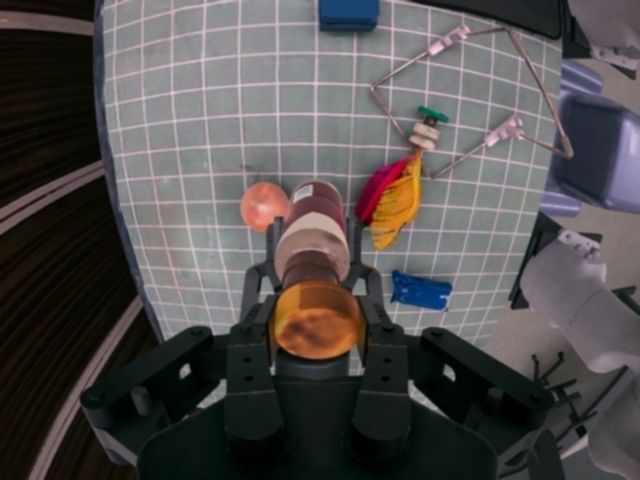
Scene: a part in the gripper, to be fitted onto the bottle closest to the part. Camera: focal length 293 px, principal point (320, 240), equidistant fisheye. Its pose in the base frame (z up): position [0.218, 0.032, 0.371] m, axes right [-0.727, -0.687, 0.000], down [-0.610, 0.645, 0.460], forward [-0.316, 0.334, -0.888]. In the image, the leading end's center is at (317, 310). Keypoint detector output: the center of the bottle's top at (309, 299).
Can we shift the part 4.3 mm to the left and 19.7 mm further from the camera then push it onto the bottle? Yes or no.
No. Swing the part's rear end 7° nearer to the camera, pivoting on its leading end. Then make that move, and slide it straight on.

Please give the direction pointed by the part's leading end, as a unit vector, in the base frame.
[0.09, -0.08, -0.99]

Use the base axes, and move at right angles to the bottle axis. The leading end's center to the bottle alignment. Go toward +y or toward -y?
+y

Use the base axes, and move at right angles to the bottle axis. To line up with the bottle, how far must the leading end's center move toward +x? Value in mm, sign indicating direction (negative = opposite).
-9.8
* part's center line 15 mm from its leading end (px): (317, 334)
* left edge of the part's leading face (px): (276, 309)
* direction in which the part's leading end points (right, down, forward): [-0.01, -0.56, 0.83]
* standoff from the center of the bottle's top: 32.8 mm
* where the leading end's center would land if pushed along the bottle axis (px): (317, 273)
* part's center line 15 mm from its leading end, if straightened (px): (317, 332)
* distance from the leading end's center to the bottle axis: 20.2 mm
